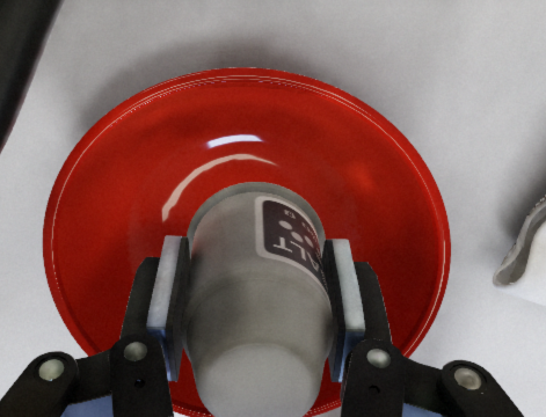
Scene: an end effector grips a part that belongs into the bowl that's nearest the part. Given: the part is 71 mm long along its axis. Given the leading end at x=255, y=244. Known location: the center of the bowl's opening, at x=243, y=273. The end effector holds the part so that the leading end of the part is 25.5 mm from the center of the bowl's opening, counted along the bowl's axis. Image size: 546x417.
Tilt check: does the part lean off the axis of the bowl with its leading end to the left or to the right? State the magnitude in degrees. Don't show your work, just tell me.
1° left
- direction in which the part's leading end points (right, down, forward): [0.03, -0.40, 0.92]
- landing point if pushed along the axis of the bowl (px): x=255, y=213
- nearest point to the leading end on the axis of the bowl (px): x=241, y=309

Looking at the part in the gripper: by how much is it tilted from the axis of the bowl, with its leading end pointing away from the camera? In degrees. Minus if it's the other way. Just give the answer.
0

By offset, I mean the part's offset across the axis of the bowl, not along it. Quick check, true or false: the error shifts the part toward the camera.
True
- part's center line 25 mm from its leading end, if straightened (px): x=255, y=282
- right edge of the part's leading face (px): x=324, y=246
